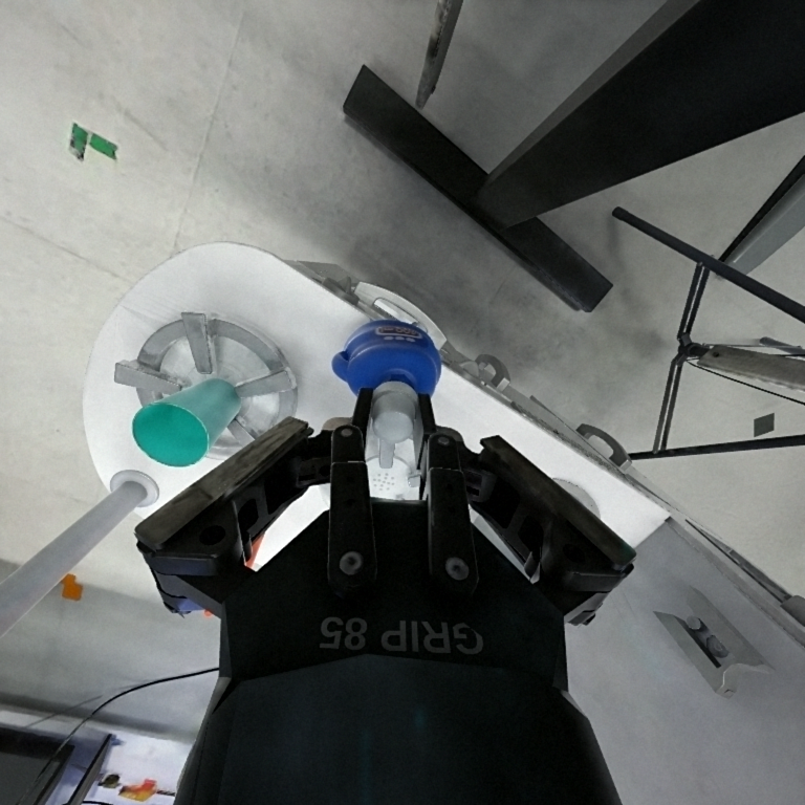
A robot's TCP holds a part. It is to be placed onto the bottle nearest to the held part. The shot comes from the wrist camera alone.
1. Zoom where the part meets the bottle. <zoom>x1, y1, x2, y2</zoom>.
<zoom>340, 350, 450, 460</zoom>
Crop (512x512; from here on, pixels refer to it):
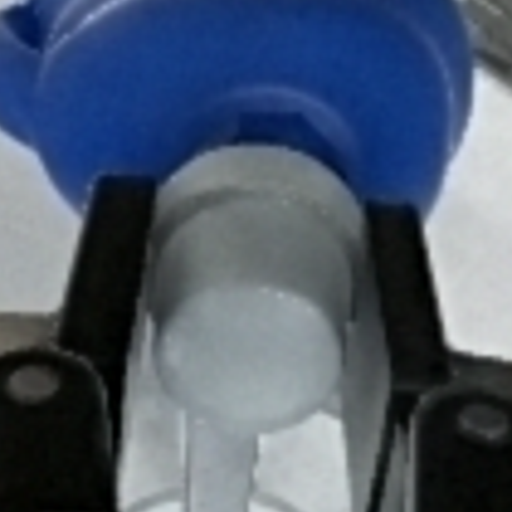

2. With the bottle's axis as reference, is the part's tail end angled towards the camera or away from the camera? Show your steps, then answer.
Leading end at (255, 239)
20 mm back along its center line: (248, 343)
If it were straight, that would be at (261, 314)
The difference has a component of 28.8 px away from the camera
At about 8.91 px/mm, that's 28.8 / 8.91 = 3.2 mm
Its tail end leans asin(3.2 / 20) = 9° that way, so its leading end points towards the camera
Answer: away

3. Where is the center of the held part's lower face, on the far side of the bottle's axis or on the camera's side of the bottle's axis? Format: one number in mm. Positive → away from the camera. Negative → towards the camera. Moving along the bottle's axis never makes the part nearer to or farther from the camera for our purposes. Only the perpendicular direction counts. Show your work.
Leading end at (255, 239), bottle at (269, 208)
Gap along the axis ≈ 9.1 mm
Pushed straight on, it lands at (253, 210)
Its miss has a component of 1.4 px away from the camera
Scale that way ≈ 7.87 px/mm
Offset = 1.4 / 7.87 = 0.2 mm
Answer: +0.2

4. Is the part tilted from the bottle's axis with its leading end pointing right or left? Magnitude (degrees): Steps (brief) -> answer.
Leading end at (255, 239)
20 mm back along its center line: (248, 343)
If it were straight, that would be at (261, 314)
The difference has a component of 15.5 px left
At about 9.86 px/mm, that's 15.5 / 9.86 = 1.6 mm
Its tail end leans asin(1.6 / 20) = 5° that way, so its leading end points right
Answer: 5° right
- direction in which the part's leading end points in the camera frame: [0.02, -0.53, 0.85]
